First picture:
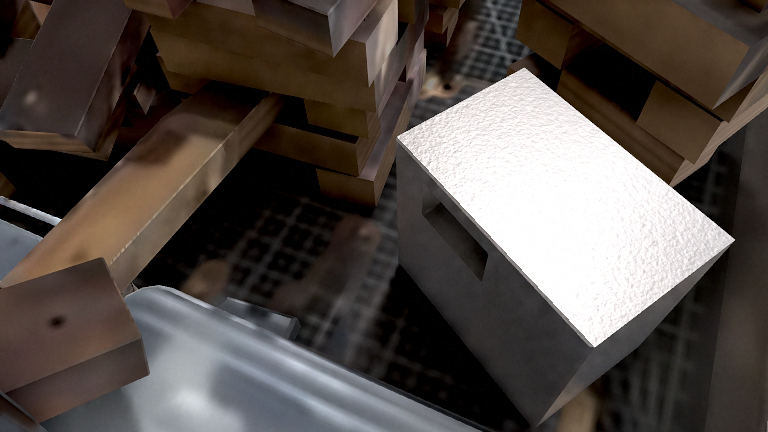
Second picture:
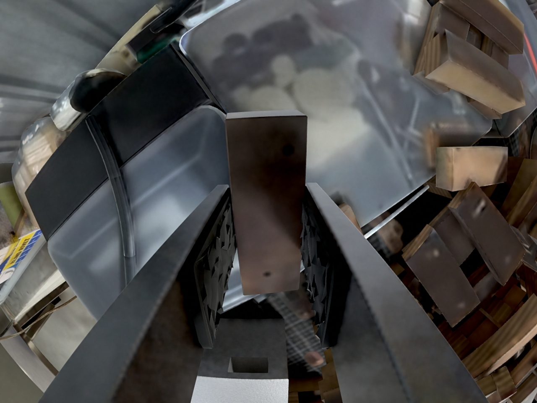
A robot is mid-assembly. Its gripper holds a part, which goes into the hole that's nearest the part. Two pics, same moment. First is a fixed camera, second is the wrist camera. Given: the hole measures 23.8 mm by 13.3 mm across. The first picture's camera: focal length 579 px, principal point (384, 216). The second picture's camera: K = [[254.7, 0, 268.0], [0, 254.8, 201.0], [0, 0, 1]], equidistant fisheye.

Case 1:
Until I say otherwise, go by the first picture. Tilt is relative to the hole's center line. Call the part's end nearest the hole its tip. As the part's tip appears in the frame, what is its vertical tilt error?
Tip tilted down

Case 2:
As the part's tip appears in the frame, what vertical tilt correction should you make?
Tip tilted up

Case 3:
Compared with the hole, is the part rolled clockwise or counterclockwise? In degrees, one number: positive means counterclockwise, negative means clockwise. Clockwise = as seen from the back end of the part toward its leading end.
7

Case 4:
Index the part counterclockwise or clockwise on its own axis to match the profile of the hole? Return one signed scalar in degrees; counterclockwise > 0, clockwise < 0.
-7

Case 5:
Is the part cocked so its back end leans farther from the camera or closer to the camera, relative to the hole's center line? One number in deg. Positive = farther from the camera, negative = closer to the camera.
-14

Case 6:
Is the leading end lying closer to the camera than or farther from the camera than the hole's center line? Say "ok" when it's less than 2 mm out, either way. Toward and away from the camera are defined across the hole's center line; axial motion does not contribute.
Closer

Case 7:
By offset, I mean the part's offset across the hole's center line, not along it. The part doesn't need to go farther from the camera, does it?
Yes, it does.

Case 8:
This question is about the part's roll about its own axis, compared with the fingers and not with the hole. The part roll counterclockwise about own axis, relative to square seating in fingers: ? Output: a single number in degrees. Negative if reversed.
7
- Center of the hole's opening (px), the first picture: (452, 232)
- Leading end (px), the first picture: (126, 313)
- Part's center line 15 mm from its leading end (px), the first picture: (39, 346)
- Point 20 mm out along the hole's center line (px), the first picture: (382, 276)
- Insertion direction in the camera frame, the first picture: [0.82, -0.48, 0.29]
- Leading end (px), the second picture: (269, 282)
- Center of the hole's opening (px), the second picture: (248, 364)
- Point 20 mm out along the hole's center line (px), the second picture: (245, 342)
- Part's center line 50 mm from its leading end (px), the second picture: (266, 167)
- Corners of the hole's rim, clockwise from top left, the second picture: (230, 356), (268, 357), (268, 373), (227, 372)
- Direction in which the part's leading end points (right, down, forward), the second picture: [0.02, 0.88, 0.47]
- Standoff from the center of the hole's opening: 68.7 mm
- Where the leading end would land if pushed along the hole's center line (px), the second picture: (272, 384)
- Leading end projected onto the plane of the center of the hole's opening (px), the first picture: (416, 151)

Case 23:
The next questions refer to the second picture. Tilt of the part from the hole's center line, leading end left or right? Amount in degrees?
Right, 1°
